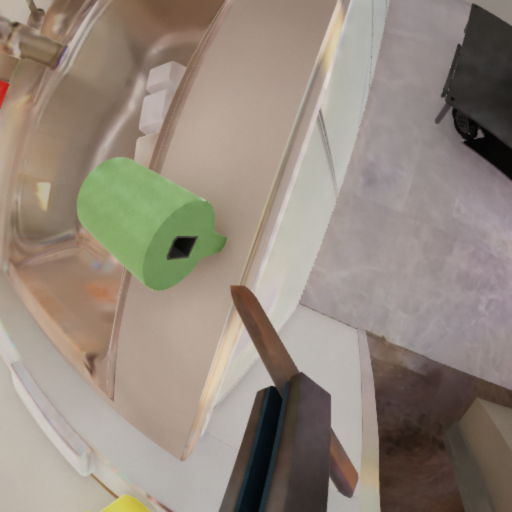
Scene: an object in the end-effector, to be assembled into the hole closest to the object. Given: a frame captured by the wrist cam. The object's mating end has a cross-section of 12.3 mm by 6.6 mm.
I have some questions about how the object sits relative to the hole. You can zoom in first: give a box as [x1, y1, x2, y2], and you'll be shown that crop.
[110, 200, 320, 410]
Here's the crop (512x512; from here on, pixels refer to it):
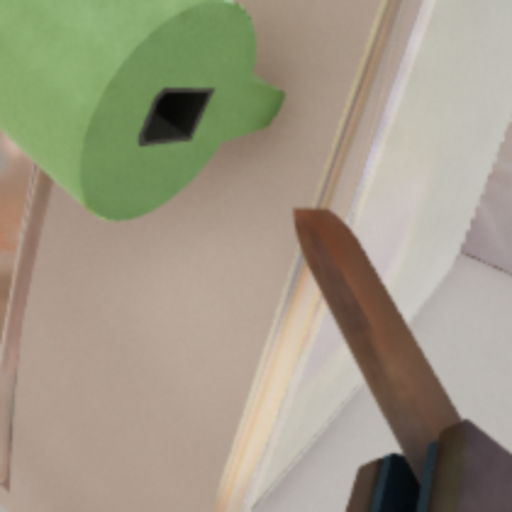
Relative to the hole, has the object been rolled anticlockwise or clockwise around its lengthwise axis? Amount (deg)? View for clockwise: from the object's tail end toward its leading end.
0 degrees
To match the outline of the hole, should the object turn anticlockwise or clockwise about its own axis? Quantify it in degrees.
0 degrees
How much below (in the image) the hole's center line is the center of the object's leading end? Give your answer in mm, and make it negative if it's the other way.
0.0
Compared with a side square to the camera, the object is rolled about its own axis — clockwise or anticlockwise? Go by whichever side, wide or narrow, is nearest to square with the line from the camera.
Anticlockwise
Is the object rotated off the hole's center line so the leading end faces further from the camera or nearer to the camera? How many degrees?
5 degrees further
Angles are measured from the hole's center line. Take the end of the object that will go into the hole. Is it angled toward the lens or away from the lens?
Away from the lens
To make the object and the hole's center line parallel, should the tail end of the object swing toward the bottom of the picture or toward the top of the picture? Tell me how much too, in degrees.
27 degrees up
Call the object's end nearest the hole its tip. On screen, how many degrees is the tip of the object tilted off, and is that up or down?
27°, up
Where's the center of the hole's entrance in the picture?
(176, 116)
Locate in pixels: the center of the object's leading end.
(309, 208)
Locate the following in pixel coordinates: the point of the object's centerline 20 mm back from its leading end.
(360, 304)
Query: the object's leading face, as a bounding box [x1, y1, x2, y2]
[287, 206, 330, 210]
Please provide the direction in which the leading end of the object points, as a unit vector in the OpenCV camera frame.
[-0.46, -0.81, 0.36]
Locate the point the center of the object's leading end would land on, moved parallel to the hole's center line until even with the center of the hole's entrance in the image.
(176, 116)
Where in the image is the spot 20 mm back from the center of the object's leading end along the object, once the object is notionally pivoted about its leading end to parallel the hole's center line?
(400, 268)
